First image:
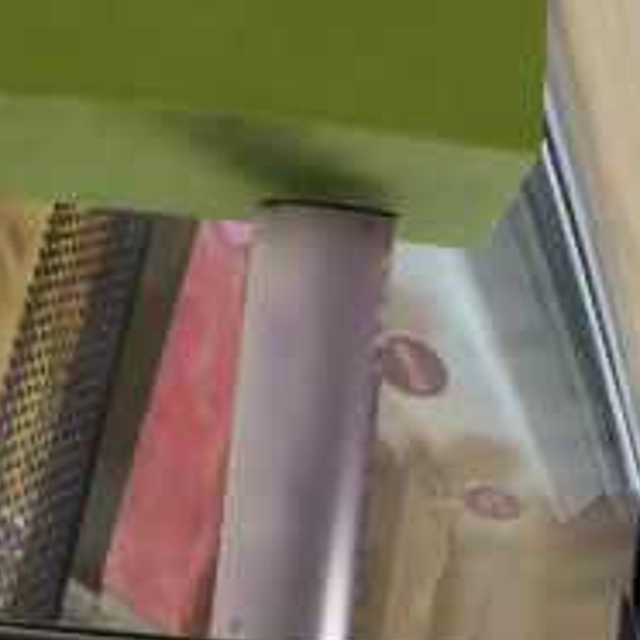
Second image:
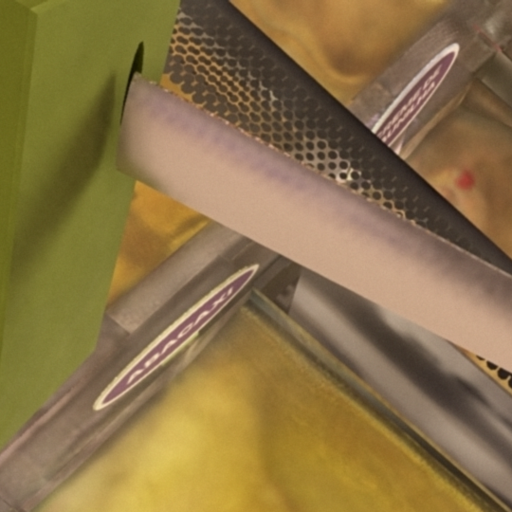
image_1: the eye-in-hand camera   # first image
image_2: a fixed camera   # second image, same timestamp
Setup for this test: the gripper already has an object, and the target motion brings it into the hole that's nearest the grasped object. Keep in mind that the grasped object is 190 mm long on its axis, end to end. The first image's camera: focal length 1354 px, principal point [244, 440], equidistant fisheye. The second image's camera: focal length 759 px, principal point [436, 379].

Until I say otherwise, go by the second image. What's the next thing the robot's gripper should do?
Tilt the object's back end 3° toward the bottom of the picture and 4° toward the viewer, pivoting on its leading end. Move the object 3.7 mm toward the top of the picture and 3.4 mm away from the viewer. Then slide it straight in.
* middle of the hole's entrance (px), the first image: [330, 209]
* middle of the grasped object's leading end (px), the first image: [325, 211]
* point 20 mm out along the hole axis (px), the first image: [315, 367]
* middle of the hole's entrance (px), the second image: [131, 95]
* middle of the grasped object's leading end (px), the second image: [125, 123]
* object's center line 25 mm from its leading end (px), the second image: [294, 212]
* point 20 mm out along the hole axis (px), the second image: [258, 172]
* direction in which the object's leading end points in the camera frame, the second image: [-0.88, -0.44, -0.20]
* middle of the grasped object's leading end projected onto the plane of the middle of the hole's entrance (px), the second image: [110, 114]
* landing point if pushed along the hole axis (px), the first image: [327, 193]
